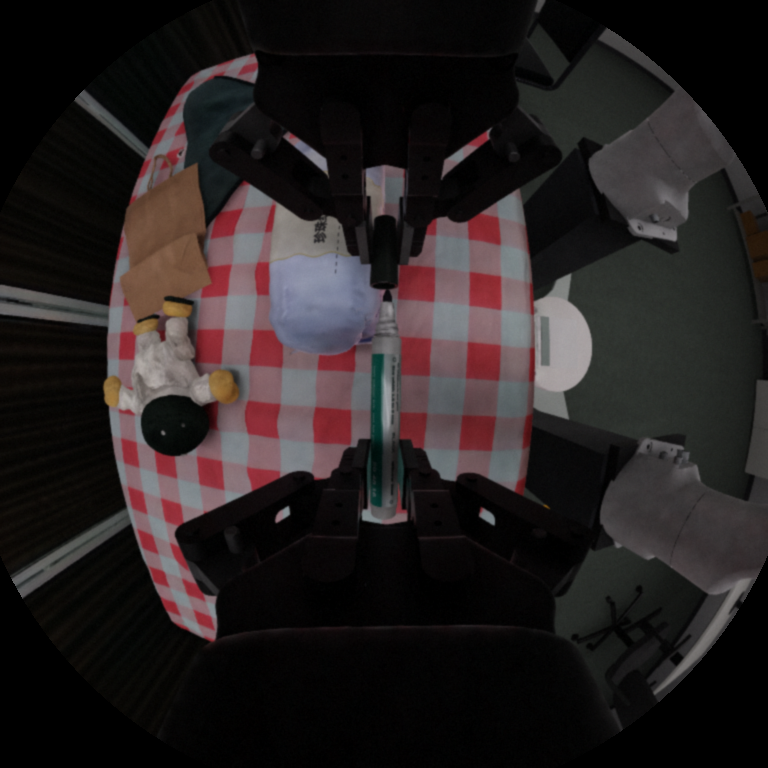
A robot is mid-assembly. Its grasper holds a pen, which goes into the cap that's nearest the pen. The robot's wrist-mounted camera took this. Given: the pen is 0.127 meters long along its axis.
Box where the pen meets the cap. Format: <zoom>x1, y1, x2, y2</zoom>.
<zoom>330, 240, 430, 340</zoom>
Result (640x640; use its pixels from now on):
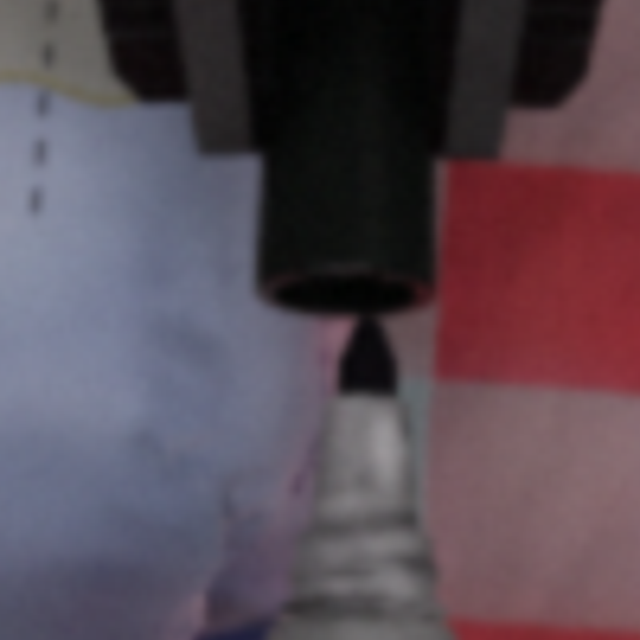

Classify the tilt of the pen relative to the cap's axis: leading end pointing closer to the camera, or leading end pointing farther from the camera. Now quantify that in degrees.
Farther, 0.6°

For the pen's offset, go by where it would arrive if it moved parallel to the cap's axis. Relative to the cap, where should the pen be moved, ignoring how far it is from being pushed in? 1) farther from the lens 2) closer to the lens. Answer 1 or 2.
1

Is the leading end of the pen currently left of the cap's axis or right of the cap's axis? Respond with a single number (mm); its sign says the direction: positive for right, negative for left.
1.9

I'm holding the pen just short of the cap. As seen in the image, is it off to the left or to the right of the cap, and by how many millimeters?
To the right, 1.9 mm
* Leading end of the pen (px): (368, 317)
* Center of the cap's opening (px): (346, 295)
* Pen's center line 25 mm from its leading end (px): (363, 608)
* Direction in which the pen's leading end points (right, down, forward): [0.02, -1.00, -0.05]
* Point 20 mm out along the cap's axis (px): (343, 514)
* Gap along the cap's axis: 4.0 mm
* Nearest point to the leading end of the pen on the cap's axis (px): (345, 338)
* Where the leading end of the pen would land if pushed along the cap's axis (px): (368, 272)
